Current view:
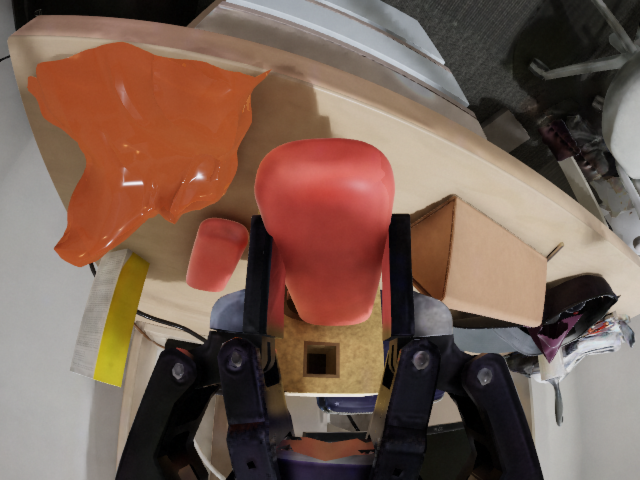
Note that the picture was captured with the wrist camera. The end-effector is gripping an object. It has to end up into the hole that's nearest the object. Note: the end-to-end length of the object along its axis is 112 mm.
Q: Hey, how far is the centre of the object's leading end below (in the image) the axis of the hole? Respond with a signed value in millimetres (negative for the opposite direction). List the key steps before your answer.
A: Leading end at (334, 306), hole at (322, 299)
Gap along the axis ≈ 6.6 mm
Pushed straight in, it lands at (332, 310)
Its miss has a component of 9.7 px toward the bottom of the picture
Scale that way ≈ 1.64 px/mm
Offset = 9.7 / 1.64 = 5.9 mm
So: 5.9

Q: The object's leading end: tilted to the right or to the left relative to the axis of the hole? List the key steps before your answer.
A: Leading end at (334, 306)
50 mm back along its center line: (331, 266)
If it were straight, that would be at (363, 268)
The difference has a component of 30.6 px to the left
At about 2.37 px/mm, that's 30.6 / 2.37 = 12.9 mm
Its tail end leans asin(12.9 / 50) = 15° that way, so its leading end points to the right
So: Right

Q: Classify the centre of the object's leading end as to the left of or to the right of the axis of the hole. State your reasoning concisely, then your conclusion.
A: Leading end at (334, 306), hole at (322, 299)
Gap along the axis ≈ 6.6 mm
Pushed straight in, it lands at (332, 310)
Its miss has a component of 9.4 px to the right
Scale that way ≈ 1.71 px/mm
Offset = 9.4 / 1.71 = 5.5 mm
So: Right

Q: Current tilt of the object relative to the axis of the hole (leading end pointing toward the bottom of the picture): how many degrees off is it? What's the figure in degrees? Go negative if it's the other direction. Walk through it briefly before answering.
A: Leading end at (334, 306)
50 mm back along its center line: (331, 266)
If it were straight, that would be at (363, 268)
The difference has a component of 1.1 px toward the top of the picture
At about 2.21 px/mm, that's 1.1 / 2.21 = 0.5 mm
Its tail end leans asin(0.5 / 50) = 1° that way, so its leading end points toward the bottom of the picture
So: 1
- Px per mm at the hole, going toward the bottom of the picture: 1.6
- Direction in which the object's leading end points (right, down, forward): [0.07, 0.52, 0.85]
